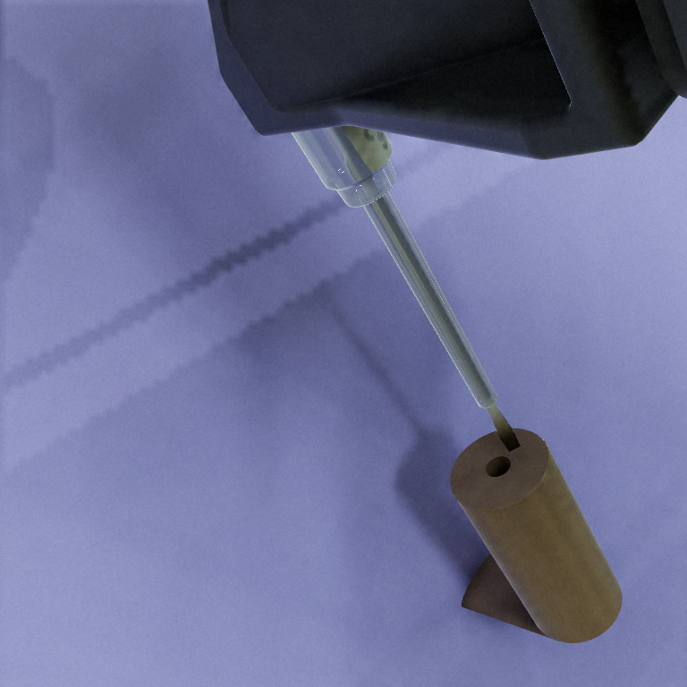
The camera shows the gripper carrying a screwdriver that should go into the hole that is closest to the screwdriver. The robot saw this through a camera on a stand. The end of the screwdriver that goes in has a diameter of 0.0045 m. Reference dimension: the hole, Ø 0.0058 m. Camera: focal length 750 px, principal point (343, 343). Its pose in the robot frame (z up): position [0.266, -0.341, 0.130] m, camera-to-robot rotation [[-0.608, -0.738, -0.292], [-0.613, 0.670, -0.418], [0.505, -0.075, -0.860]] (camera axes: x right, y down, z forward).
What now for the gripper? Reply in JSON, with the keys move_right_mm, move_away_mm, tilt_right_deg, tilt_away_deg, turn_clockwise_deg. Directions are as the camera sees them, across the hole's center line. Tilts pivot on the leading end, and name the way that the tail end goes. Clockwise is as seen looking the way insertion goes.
{"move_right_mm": -5.0, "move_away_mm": -0.6, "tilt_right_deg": 0, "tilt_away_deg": 0, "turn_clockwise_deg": 0}
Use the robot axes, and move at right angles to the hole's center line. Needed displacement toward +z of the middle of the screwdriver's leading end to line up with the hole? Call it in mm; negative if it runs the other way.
-2
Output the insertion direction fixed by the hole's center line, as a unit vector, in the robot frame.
[-0.97, 0.00, -0.23]
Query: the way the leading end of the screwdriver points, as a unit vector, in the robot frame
[-0.97, 0.00, -0.22]
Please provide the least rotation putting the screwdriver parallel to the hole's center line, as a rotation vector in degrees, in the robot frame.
[0, 0, 0]
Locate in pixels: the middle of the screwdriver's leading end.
(514, 448)
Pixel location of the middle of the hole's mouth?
(498, 466)
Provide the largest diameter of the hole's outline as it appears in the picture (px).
27
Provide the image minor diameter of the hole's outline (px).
19
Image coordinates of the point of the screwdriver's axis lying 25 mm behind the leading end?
(467, 364)
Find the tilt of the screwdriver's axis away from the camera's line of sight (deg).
48
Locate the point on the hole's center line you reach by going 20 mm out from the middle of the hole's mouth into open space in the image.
(460, 401)
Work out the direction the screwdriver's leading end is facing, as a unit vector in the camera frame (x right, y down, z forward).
[0.48, 0.74, 0.48]
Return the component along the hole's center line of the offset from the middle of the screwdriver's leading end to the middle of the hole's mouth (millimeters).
2
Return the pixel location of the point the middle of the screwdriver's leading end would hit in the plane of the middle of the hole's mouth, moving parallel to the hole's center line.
(517, 454)
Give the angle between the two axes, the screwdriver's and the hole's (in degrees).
0
